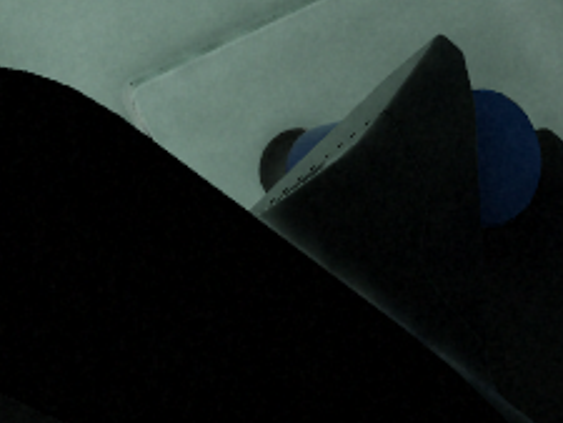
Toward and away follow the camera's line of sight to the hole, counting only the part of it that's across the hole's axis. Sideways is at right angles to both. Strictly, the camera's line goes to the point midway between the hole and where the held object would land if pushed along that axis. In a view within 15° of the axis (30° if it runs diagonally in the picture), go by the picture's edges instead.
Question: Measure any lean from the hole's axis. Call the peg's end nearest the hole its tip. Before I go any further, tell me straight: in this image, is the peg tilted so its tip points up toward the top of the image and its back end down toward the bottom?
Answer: No
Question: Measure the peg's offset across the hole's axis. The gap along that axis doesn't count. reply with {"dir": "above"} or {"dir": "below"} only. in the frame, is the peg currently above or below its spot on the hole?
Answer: {"dir": "above"}
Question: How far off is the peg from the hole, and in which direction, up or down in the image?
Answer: 2.1 mm up
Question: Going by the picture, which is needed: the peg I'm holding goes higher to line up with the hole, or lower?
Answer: lower
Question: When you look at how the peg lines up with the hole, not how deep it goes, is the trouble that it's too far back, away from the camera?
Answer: No
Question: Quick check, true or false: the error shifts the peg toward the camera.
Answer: True
